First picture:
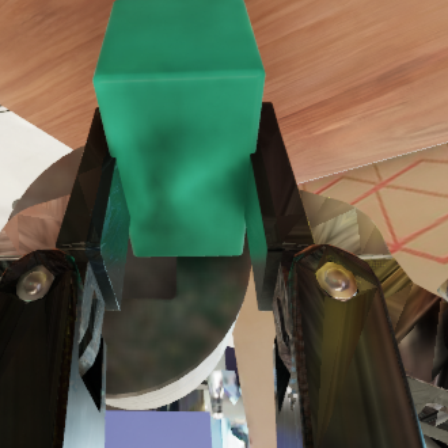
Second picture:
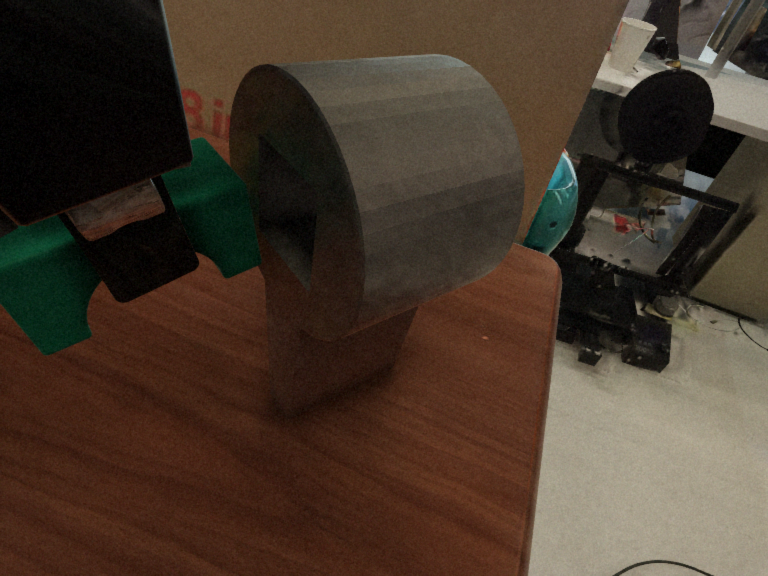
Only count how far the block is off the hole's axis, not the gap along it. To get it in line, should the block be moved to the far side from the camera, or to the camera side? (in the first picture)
To the camera side, 1.5 mm.
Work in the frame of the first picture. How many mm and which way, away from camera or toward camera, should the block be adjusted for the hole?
1.5 mm toward the camera.
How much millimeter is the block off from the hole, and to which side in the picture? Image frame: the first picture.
19.7 mm to the right
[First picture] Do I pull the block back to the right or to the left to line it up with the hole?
left
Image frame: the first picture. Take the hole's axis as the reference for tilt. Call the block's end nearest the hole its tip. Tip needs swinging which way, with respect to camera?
Away from the camera.
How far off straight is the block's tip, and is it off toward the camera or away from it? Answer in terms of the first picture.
8°, toward the camera
